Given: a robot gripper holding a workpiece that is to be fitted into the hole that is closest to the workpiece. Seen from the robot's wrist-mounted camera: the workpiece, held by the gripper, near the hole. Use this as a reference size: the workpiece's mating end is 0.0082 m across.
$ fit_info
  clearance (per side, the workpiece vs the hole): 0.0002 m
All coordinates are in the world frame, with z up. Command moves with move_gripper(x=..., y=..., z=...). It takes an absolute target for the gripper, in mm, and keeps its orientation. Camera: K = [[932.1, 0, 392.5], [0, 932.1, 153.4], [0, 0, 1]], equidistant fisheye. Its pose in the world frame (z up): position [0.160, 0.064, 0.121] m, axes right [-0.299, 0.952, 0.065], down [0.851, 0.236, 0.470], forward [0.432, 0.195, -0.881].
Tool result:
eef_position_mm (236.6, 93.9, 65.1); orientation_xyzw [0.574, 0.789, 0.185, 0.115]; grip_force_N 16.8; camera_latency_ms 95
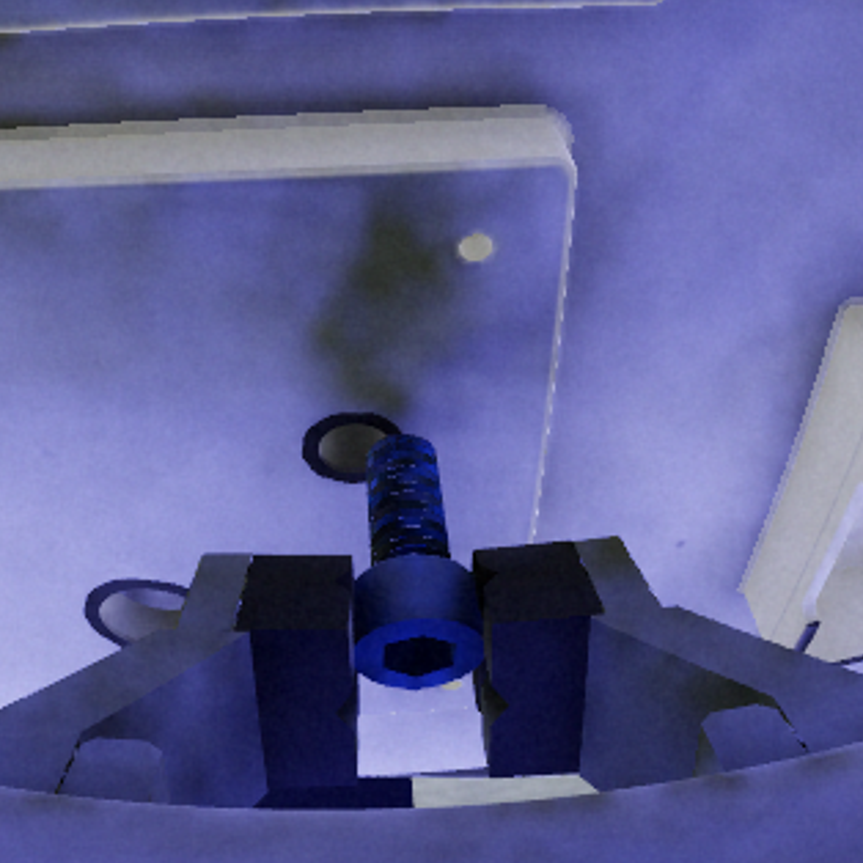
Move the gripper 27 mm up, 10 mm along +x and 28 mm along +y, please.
move_gripper(x=246.6, y=121.9, z=92.1)
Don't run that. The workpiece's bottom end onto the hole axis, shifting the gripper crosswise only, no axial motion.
move_gripper(x=241.6, y=90.0, z=65.1)
